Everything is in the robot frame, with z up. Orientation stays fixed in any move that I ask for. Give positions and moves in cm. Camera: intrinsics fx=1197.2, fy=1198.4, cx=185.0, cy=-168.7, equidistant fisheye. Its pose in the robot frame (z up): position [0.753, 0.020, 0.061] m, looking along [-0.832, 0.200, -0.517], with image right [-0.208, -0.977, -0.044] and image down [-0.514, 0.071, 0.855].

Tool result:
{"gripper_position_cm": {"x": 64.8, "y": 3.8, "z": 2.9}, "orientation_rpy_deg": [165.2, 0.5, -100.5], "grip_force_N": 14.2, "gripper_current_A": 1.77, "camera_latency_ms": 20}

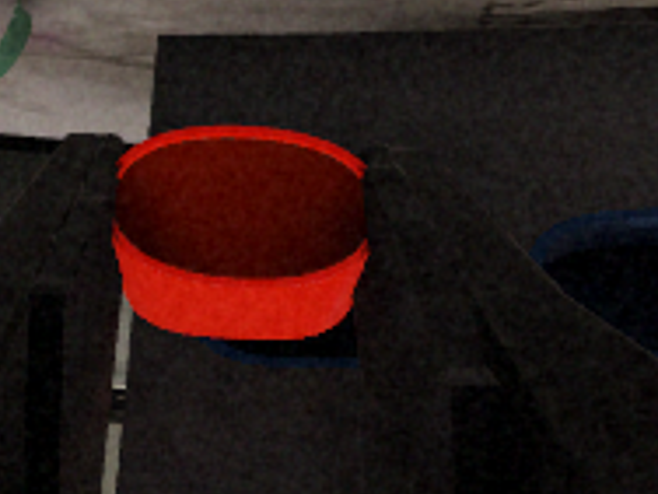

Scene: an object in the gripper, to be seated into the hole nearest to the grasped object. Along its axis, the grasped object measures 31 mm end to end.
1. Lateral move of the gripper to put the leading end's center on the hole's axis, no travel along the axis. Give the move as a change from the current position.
{"x": 0.0, "y": -0.6, "z": 0.0}
